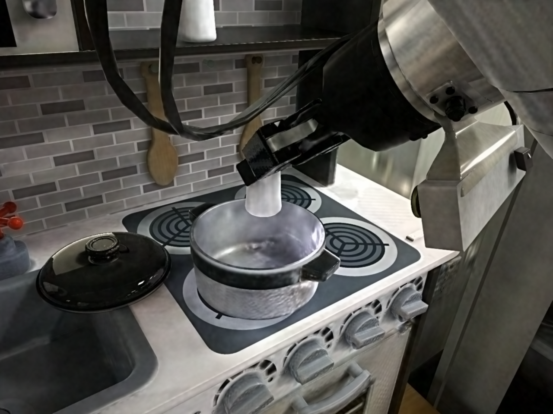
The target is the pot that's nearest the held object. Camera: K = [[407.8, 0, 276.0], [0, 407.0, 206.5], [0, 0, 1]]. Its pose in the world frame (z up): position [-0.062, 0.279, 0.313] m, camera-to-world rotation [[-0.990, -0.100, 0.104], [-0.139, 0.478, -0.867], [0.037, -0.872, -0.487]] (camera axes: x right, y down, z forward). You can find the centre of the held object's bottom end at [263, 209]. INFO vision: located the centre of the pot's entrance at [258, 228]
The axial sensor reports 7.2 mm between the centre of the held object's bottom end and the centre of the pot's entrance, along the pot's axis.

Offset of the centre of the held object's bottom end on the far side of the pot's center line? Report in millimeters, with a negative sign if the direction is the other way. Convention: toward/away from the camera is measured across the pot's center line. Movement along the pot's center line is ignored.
24
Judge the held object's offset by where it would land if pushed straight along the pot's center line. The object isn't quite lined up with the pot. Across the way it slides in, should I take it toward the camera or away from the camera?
toward
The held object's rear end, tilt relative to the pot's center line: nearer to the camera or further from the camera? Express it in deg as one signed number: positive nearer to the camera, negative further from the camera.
0
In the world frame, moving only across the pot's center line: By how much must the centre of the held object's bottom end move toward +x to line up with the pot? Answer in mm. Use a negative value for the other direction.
0
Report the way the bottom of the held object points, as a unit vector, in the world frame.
[-0.01, 0.00, -1.00]
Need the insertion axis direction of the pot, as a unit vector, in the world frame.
[0.00, 0.00, -1.00]
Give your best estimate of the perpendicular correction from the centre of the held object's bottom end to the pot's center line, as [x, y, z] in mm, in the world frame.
[0.4, 23.9, 0.0]
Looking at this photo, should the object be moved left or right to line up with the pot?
It should be moved left.
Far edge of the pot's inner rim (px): [259, 198]
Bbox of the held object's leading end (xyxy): [246, 200, 280, 217]
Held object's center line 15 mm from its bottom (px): [263, 195]
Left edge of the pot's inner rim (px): [194, 227]
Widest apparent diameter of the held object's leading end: 35 px
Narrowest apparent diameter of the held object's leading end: 17 px
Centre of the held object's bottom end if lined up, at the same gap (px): [258, 221]
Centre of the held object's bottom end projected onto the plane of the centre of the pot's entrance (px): [263, 215]
